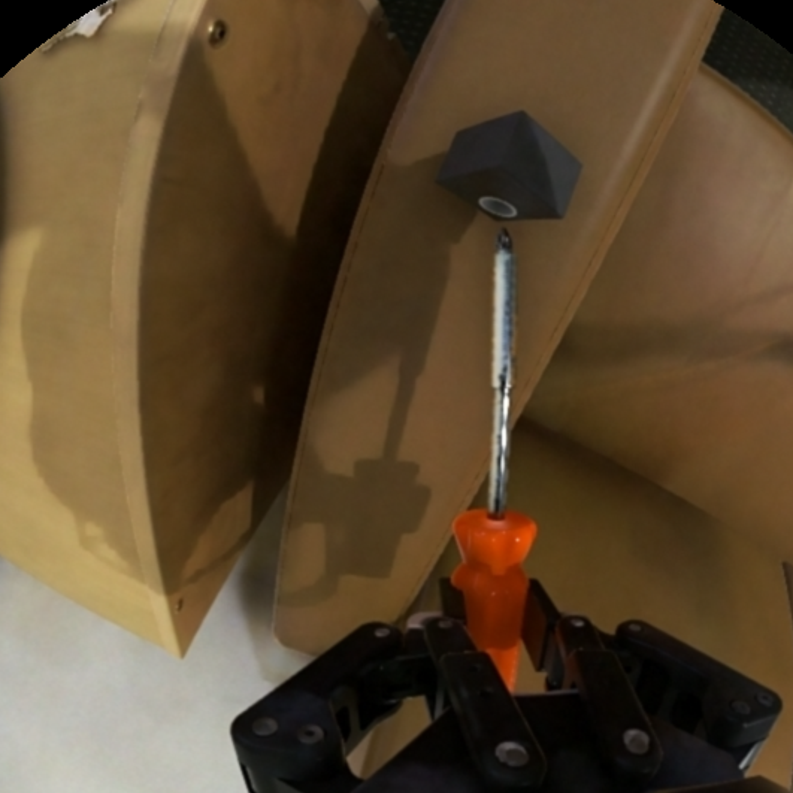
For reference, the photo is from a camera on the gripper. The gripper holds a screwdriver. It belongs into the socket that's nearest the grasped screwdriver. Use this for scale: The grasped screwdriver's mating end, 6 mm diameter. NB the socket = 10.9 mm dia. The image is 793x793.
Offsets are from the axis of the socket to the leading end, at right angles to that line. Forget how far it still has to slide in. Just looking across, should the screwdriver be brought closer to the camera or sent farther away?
closer
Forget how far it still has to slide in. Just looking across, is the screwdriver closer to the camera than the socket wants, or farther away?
farther away
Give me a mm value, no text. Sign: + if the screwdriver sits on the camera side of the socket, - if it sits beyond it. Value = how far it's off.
-6
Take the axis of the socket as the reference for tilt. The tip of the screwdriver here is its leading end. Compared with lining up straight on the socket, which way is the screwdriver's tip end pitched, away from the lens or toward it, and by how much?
Away from the lens, 2.4°
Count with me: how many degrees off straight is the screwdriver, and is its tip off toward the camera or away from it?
2.4 degrees, away from the camera.
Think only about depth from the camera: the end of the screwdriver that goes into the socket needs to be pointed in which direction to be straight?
Toward the camera
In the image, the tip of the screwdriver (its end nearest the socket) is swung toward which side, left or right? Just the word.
left
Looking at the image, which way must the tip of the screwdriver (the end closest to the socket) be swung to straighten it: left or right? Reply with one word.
right
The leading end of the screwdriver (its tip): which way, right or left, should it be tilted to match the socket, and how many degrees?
Right, 19.1°
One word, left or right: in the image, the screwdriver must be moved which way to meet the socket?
left
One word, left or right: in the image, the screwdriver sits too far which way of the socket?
right
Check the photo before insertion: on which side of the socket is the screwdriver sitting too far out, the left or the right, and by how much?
The right, 4 mm
